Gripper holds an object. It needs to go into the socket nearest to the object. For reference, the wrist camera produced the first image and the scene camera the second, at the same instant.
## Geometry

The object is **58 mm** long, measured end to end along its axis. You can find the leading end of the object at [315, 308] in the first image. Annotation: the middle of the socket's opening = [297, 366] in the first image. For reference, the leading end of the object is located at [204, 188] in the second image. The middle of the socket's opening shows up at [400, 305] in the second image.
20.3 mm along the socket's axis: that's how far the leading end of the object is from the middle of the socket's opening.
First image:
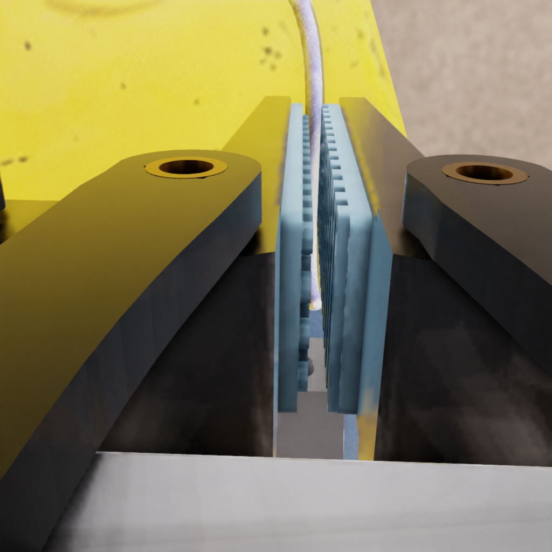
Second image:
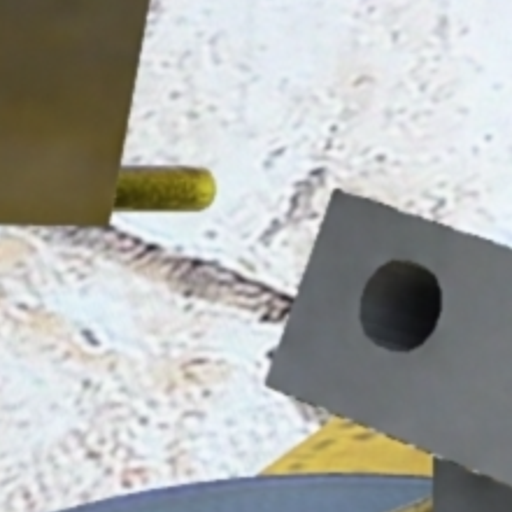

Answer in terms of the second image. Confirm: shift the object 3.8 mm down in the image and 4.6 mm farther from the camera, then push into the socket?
Not yet. That move goes the wrong way. Tilt the object's rear end 12° up in the image, pivoting on its leading end. Shift the object 3.8 mm down in the image and 4.6 mm closer to the camera. Then push it straight in.
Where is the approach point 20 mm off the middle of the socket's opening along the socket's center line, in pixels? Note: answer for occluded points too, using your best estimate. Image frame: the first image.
[293, 297]
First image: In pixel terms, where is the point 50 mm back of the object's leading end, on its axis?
[311, 41]
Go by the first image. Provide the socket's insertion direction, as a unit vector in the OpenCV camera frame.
[0.06, 0.80, 0.60]
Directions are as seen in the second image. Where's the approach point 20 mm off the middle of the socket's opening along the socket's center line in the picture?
[235, 254]
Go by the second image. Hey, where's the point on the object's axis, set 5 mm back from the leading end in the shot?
[154, 187]
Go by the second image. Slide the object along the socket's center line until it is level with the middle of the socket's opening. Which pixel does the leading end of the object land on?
[371, 246]
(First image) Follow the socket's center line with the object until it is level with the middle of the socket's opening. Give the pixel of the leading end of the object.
[317, 379]
